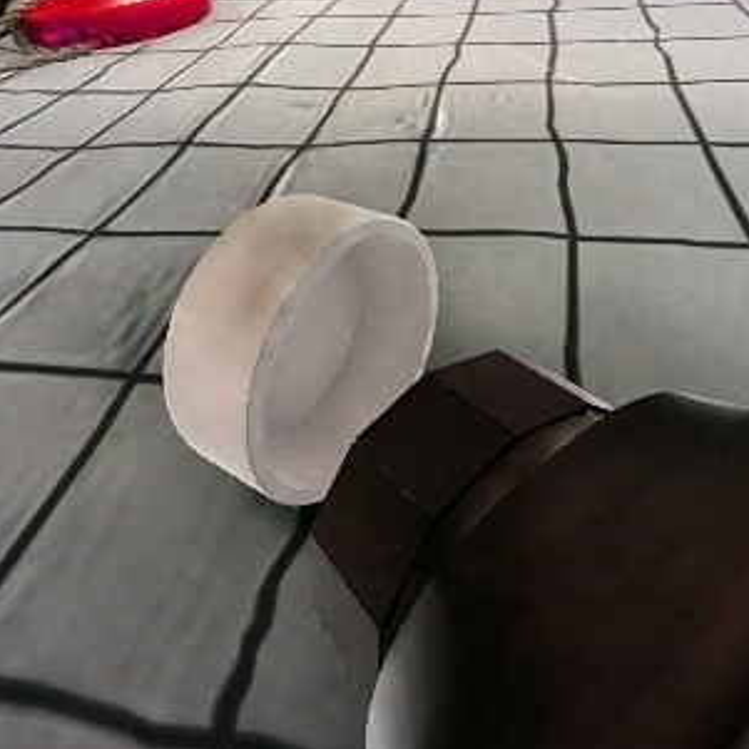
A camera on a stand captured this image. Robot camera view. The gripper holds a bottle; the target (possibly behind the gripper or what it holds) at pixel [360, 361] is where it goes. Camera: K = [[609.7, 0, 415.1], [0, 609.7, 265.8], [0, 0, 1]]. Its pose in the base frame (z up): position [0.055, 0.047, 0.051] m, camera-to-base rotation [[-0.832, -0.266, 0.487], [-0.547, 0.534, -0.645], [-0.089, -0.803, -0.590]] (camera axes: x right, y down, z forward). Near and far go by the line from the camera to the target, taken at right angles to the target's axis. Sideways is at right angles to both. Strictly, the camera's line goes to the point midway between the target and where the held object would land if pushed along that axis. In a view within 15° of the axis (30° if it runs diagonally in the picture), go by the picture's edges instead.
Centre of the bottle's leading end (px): (452,498)
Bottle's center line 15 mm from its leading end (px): (568,608)
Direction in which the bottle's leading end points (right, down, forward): [-0.57, -0.29, 0.76]
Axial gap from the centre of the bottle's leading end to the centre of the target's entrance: 19.6 mm
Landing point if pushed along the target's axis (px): (304,421)
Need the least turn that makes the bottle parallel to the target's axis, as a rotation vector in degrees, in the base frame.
[0, -10, 20]
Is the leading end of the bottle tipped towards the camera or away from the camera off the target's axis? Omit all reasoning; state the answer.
Away
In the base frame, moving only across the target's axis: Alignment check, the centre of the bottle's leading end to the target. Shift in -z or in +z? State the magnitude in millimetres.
0.1 mm +z
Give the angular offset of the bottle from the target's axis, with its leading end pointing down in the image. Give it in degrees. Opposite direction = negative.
-11
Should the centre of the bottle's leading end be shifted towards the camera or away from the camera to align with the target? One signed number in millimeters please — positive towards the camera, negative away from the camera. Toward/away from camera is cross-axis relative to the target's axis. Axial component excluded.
-5.6
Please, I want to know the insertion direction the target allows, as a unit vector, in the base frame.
[1.00, 0.00, 0.00]
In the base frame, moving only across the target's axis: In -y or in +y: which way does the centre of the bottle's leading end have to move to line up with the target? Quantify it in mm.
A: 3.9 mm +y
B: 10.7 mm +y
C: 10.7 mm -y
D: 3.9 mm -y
C
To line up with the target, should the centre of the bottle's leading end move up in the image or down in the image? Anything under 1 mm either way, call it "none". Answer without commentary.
Up
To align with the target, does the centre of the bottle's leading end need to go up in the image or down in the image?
Up
